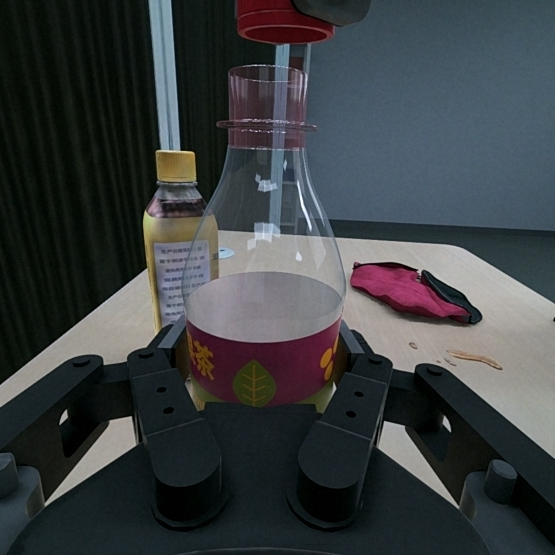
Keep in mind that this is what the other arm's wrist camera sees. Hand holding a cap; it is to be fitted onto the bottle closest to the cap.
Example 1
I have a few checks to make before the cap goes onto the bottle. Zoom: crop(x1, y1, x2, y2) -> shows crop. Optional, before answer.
crop(180, 0, 360, 180)
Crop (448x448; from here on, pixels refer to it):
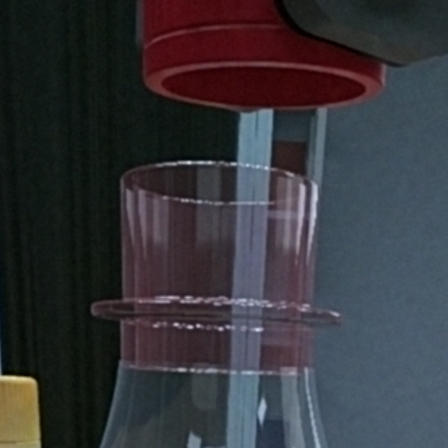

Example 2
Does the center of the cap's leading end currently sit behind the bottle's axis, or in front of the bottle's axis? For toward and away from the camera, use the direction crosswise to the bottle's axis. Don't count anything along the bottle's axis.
Behind

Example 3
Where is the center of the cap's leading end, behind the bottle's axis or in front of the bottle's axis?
Behind

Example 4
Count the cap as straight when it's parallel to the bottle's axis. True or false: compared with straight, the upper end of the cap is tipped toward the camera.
True

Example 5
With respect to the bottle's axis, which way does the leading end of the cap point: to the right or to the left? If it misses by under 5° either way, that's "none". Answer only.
none

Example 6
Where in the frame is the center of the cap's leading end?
(263, 88)

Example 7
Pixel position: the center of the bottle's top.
(220, 184)

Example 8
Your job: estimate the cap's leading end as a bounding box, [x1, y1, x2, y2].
[143, 61, 383, 109]

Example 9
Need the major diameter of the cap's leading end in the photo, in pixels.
240

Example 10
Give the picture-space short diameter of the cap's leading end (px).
48

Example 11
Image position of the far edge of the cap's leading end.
(260, 109)

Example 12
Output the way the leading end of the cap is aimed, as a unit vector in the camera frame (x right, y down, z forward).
[-0.03, 0.88, 0.48]

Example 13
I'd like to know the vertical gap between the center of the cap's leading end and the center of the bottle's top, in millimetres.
11

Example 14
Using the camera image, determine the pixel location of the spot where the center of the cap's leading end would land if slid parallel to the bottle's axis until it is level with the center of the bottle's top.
(258, 191)

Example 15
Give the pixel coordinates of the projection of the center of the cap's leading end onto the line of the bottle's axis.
(224, 78)
